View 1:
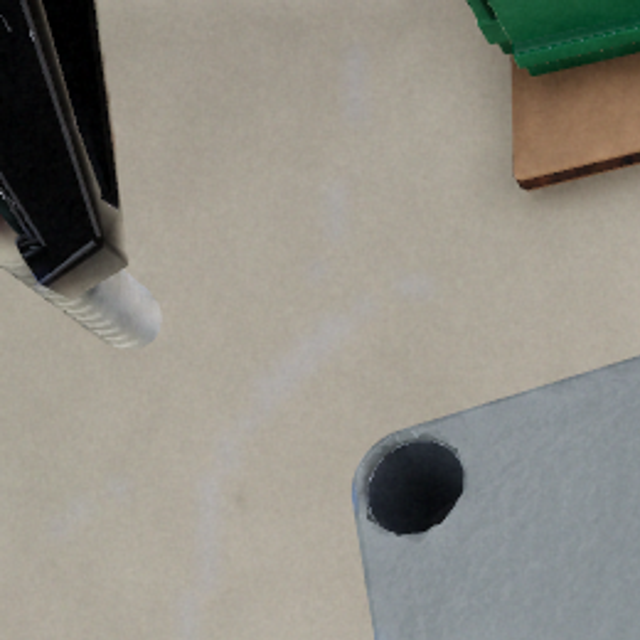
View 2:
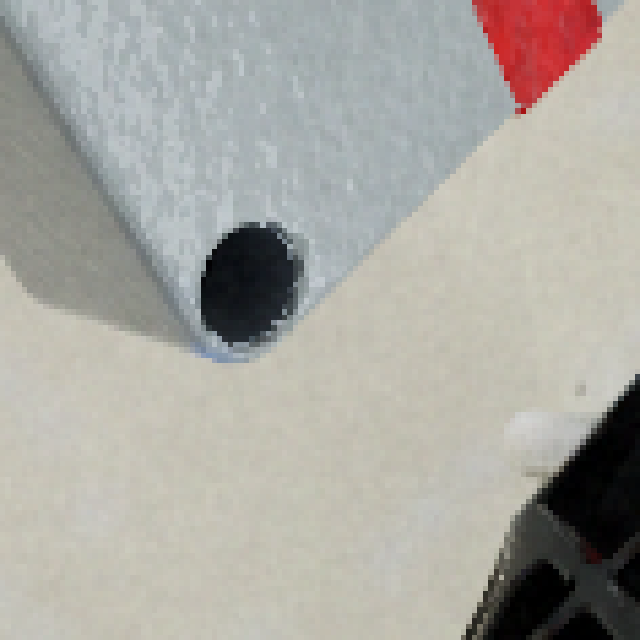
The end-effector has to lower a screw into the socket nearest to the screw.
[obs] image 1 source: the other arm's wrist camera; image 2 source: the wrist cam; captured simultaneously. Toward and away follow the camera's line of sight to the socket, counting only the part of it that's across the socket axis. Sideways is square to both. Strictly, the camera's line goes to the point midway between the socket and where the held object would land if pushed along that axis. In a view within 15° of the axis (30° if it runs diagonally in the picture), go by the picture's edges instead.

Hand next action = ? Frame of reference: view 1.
Swing the screw's rear end 12° to the far side, pivoting on its leading end. Shift the screw 4 mm toward the top of the picture and 4 mm to the near side. Then push it straight in.
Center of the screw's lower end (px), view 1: (135, 323)
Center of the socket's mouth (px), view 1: (412, 484)
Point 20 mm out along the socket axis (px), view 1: (249, 329)
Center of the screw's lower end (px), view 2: (518, 442)
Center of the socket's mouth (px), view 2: (250, 285)
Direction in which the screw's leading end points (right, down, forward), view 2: [-0.79, -0.05, 0.62]
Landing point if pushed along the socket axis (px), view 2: (280, 354)
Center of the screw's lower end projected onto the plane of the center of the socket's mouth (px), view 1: (343, 499)
